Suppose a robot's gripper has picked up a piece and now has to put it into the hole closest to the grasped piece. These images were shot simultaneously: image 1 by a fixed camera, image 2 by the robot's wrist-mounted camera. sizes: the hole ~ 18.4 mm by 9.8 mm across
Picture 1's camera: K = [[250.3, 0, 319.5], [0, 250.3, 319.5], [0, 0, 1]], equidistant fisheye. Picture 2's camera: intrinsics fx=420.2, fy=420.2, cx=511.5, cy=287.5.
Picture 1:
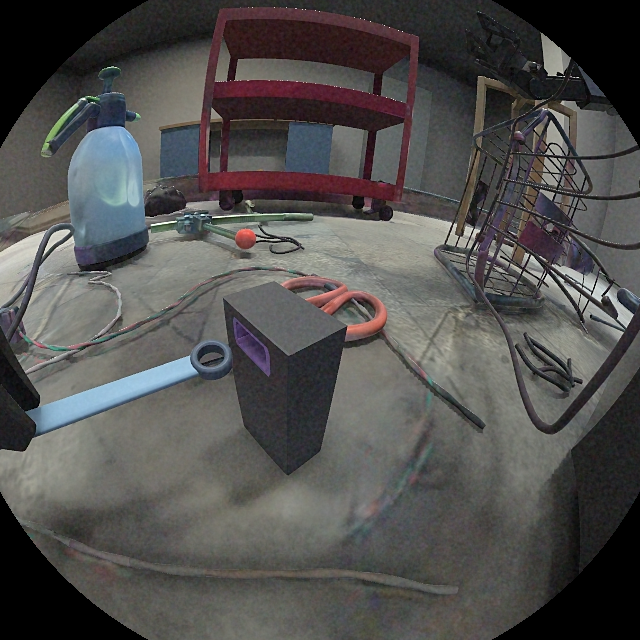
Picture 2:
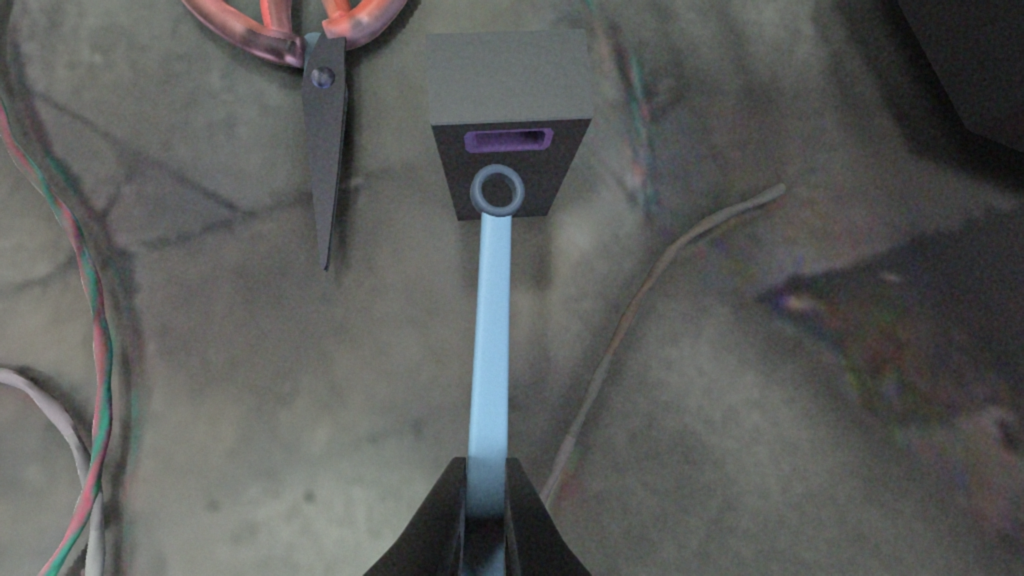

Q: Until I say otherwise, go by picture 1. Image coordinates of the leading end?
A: [231, 352]
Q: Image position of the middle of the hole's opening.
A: [250, 345]
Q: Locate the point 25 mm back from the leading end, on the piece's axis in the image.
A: [159, 378]
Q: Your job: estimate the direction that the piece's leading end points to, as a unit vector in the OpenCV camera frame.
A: [0.78, -0.28, 0.56]
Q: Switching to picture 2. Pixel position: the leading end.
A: [498, 166]
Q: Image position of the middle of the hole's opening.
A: [508, 141]
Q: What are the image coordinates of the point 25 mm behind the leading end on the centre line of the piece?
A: [494, 262]
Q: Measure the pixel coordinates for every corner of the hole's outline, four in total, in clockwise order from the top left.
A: [471, 133], [546, 130], [541, 148], [473, 151]
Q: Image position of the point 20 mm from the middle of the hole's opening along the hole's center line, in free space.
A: [514, 217]
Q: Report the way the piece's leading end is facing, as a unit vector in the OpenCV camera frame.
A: [0.03, -0.99, 0.10]
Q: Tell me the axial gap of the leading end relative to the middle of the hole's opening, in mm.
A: 6
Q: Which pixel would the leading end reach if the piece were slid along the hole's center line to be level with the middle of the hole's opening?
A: [496, 145]
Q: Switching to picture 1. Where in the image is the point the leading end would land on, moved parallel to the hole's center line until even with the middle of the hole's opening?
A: [246, 345]
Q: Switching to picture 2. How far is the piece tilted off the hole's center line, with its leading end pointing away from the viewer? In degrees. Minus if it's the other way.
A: 0
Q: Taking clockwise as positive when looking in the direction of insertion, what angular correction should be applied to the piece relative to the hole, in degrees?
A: -11°
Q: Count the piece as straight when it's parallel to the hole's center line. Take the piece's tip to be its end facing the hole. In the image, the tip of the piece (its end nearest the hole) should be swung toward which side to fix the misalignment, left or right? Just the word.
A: left
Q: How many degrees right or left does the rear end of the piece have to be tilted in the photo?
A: 6° right.
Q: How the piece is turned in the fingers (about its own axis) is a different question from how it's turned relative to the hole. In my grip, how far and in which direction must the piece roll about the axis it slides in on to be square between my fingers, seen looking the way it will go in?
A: 11° counterclockwise
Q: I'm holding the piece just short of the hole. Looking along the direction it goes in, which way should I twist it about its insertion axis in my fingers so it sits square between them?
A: Counterclockwise
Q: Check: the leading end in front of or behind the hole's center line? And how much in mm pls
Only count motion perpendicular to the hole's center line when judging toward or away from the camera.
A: 2 mm behind
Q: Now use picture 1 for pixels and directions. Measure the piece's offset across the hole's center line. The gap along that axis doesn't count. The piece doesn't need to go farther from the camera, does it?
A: No, it doesn't.
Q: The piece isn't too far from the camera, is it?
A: Yes, it is.
